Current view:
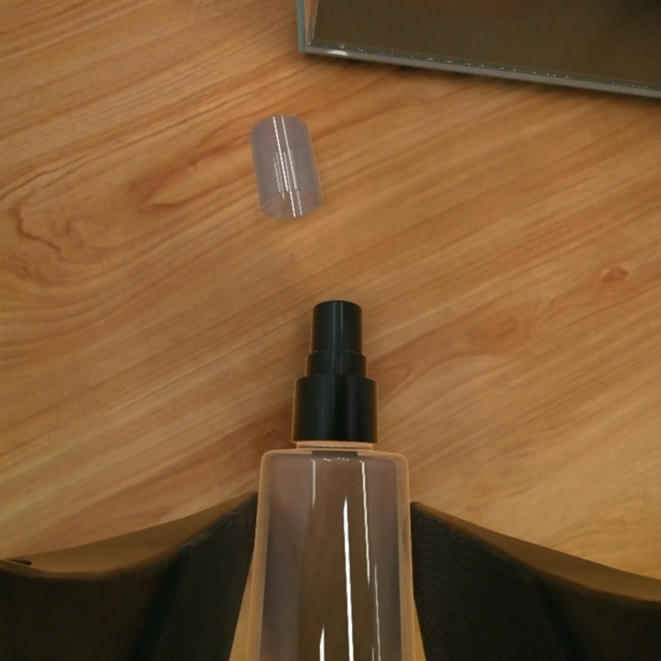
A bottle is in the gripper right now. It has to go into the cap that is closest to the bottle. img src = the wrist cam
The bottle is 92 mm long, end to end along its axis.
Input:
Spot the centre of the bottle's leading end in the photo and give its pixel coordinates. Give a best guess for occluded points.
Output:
(337,309)
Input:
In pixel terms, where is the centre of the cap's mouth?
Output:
(291,205)
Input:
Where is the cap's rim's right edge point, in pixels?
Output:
(320,200)
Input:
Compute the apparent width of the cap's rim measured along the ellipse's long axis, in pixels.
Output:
58 px
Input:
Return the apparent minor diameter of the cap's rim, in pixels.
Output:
25 px
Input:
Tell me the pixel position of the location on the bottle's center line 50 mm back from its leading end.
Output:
(333,496)
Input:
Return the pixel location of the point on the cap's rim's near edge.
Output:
(288,191)
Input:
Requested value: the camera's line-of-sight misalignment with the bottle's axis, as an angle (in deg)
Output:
67.7°
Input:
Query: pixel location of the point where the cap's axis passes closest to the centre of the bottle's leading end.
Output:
(310,315)
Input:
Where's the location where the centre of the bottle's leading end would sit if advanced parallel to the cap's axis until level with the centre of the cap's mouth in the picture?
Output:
(316,195)
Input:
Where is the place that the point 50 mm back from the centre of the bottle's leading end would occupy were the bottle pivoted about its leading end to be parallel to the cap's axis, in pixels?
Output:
(369,486)
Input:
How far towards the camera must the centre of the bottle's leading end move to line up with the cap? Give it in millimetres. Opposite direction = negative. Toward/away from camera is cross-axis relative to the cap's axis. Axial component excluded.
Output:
-3.3
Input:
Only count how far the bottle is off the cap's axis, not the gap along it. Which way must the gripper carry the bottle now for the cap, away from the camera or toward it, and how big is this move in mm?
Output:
Away from the camera, 3.3 mm.
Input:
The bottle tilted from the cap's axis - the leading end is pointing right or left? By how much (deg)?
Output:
right, 11.1°
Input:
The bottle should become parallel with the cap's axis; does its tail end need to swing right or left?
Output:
right
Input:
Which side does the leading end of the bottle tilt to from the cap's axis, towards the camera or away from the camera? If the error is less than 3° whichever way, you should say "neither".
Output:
away
